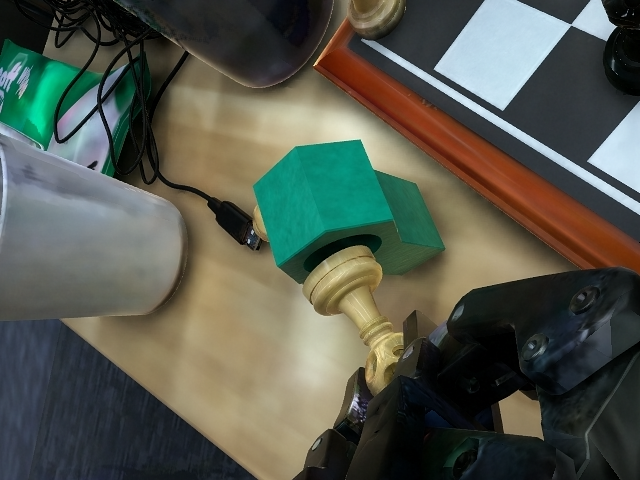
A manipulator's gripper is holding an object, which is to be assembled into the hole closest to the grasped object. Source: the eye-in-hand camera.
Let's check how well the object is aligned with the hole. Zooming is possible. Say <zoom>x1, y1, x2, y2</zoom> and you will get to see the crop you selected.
<zoom>180, 170, 430, 420</zoom>
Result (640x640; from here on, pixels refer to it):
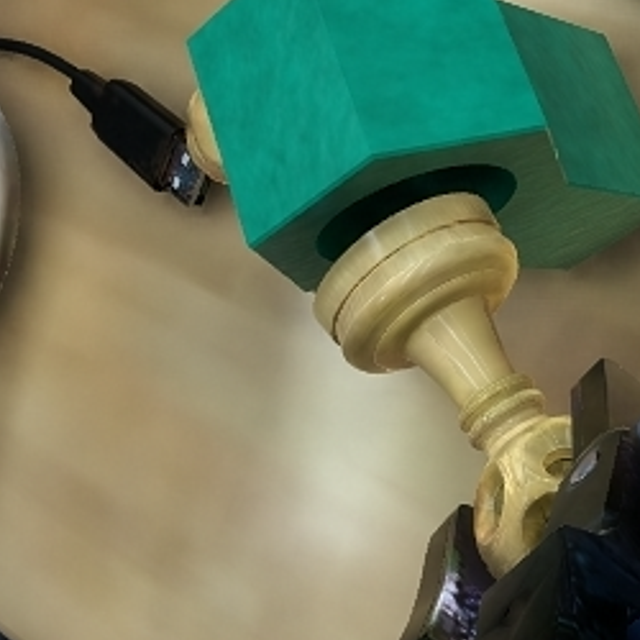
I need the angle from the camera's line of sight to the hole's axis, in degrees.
69°
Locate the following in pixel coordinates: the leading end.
[402, 263]
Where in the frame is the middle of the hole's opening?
[416, 217]
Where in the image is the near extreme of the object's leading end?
[383, 221]
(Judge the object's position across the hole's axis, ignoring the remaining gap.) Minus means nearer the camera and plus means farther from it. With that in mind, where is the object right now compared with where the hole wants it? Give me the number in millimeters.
+3.1 mm
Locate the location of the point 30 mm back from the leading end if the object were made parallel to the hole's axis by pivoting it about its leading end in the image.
[469, 454]
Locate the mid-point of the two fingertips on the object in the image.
[566, 489]
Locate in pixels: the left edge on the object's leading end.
[315, 319]
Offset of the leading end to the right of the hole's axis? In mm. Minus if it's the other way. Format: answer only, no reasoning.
-4.3
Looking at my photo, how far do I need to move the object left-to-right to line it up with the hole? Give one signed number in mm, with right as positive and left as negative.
+4.3 mm
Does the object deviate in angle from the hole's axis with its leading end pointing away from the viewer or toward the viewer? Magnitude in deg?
Away, 6°
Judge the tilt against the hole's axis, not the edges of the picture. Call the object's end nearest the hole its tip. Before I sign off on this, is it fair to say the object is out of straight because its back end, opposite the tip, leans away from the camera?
No
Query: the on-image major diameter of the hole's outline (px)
212 px
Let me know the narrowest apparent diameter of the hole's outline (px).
75 px
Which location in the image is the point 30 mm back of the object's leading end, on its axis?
[514, 426]
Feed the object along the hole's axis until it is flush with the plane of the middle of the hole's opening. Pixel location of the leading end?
[392, 233]
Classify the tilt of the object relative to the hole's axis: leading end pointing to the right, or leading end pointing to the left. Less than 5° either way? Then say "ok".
Left
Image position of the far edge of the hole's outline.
[427, 250]
